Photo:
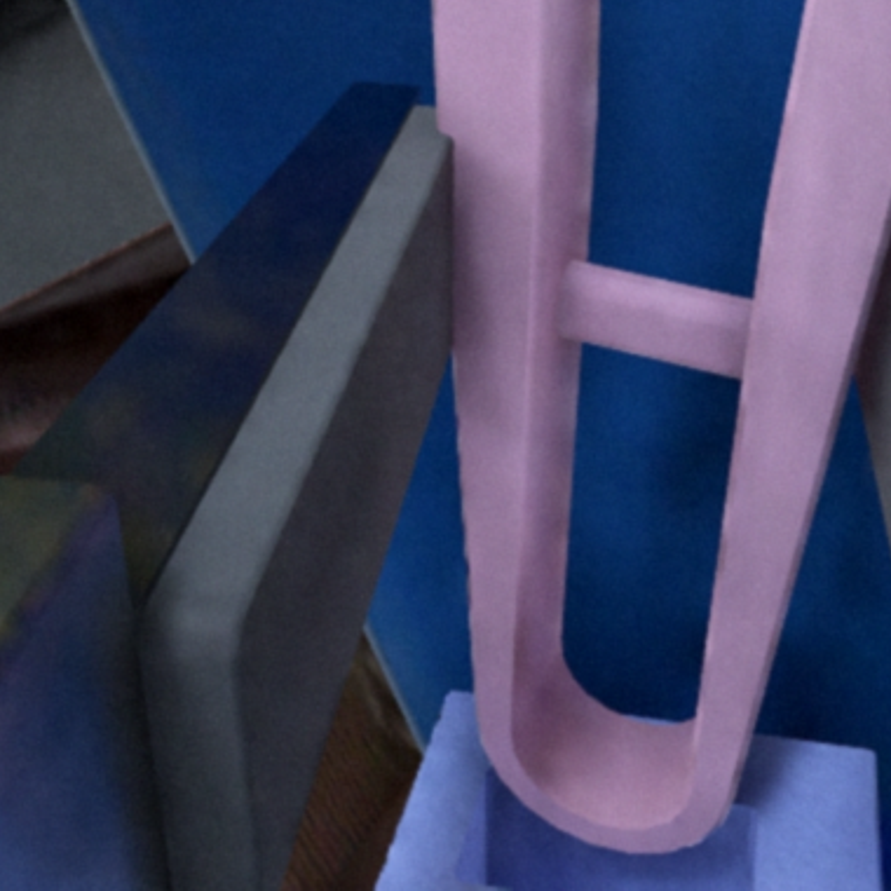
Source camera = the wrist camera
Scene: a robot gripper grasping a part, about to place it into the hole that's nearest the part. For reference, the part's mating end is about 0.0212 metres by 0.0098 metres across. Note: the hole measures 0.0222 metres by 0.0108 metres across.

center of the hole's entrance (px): (610, 842)
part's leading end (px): (611, 794)
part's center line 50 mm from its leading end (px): (668, 227)
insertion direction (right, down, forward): [-0.03, 0.92, 0.38]
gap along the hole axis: 3 mm
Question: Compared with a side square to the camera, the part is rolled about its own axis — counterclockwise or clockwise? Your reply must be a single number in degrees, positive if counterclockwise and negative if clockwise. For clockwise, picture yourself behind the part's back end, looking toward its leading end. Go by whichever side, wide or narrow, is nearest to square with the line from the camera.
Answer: -13
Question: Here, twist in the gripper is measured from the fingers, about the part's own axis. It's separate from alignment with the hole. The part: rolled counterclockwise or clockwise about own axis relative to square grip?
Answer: clockwise
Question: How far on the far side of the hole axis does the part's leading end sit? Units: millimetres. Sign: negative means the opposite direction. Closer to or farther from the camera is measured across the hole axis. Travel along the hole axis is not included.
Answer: 2
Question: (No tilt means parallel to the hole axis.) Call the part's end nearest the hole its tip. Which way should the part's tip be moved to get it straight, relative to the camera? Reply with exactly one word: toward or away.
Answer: toward
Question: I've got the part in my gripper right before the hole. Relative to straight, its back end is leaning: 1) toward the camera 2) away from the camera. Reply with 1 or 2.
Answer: 1
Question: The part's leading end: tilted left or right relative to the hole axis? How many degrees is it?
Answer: left, 2°
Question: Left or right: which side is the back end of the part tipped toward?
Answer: Right
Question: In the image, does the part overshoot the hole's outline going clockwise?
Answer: Yes.
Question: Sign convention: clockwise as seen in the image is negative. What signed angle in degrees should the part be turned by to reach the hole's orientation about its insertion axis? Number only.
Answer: 9
